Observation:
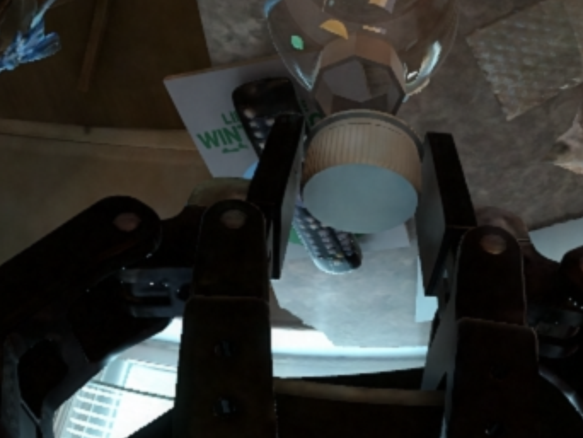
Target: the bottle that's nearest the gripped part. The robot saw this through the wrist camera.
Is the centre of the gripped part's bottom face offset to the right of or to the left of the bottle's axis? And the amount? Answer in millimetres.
2.4 mm right
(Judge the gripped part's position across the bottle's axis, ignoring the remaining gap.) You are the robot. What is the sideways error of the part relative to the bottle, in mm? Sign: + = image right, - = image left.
+2.4 mm
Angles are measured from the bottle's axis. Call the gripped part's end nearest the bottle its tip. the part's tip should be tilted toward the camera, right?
no
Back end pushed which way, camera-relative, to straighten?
Toward the camera.
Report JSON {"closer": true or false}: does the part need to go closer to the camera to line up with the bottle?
{"closer": true}
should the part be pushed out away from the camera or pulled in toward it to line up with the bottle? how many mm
pulled in toward the camera, 11.9 mm
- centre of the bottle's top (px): (357, 96)
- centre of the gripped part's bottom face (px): (363, 153)
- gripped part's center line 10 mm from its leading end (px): (361, 183)
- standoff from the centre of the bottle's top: 8.2 mm
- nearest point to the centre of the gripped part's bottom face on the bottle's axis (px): (355, 116)
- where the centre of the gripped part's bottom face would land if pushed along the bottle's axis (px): (364, 132)
